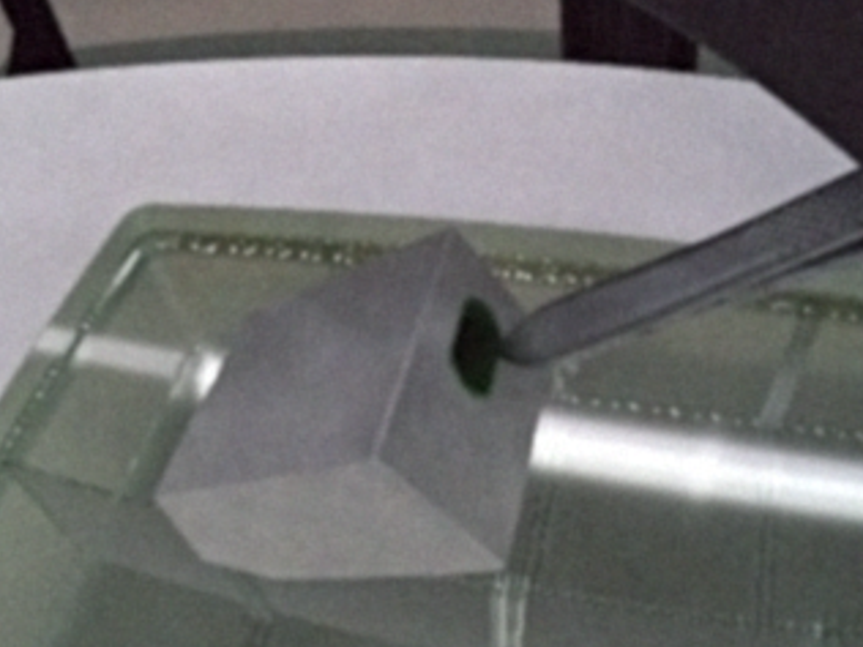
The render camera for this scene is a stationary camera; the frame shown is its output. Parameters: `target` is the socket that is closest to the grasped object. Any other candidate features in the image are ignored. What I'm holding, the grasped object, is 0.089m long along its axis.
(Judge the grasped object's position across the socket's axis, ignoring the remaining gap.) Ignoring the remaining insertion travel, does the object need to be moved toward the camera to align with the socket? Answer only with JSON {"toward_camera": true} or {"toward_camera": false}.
{"toward_camera": true}

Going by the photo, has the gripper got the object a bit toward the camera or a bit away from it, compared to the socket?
A bit away from the camera, 2.2 mm.

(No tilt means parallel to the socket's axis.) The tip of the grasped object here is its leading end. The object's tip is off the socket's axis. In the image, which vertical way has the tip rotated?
Down

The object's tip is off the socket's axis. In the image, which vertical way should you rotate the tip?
Up

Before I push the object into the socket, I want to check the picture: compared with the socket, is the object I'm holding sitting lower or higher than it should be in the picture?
lower

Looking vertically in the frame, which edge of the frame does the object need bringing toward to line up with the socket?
The top edge

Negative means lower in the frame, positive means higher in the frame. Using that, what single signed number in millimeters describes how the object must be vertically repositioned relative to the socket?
+1.5 mm

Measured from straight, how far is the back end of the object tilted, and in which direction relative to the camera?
3°, toward the camera
